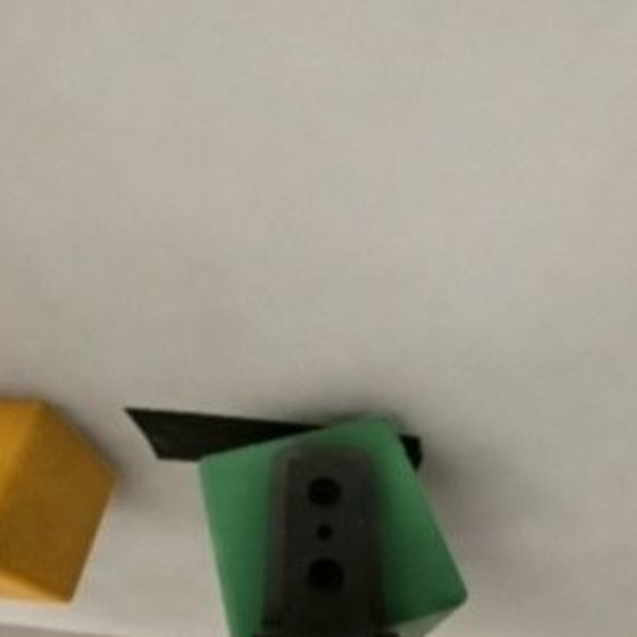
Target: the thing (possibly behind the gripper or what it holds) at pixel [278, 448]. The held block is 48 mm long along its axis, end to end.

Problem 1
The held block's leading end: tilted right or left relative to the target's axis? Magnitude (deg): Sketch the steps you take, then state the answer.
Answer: Leading end at (297, 479)
10 mm back along its center line: (307, 510)
If it were straight, that would be at (292, 512)
The difference has a component of 14.4 px right
At about 3.72 px/mm, that's 14.4 / 3.72 = 3.9 mm
Its rear end leans asin(3.9 / 10) = 23° that way, so its leading end points left
Answer: left, 23 degrees
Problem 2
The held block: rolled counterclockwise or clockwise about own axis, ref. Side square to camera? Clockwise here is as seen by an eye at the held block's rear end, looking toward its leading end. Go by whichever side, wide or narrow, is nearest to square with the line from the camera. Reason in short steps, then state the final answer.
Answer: Across its leading end, its midline runs from (213, 500) to (376, 459)
Square to the camera, that would run from (215, 504) to (377, 454)
So it's rolled about 7° clockwise
Answer: clockwise
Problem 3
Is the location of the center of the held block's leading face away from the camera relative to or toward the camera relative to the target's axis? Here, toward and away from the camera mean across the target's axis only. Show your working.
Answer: Leading end at (297, 479), target at (278, 448)
Gap along the axis ≈ 12.6 mm
Pushed straight on, it lands at (303, 441)
Its miss has a component of 11.6 px toward the camera
Scale that way ≈ 1.7 px/mm
Offset = 11.6 / 1.7 = 6.8 mm
Answer: toward
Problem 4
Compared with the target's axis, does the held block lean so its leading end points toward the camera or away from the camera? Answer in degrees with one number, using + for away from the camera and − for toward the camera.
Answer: +4
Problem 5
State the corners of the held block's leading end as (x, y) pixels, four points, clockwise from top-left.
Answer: (194, 455), (388, 410), (367, 495), (226, 533)
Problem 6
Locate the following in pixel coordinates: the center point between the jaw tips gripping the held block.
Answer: (319, 521)
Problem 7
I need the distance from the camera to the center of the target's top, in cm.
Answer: 14.2 cm
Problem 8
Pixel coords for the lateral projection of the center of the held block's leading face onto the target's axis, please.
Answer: (272, 485)
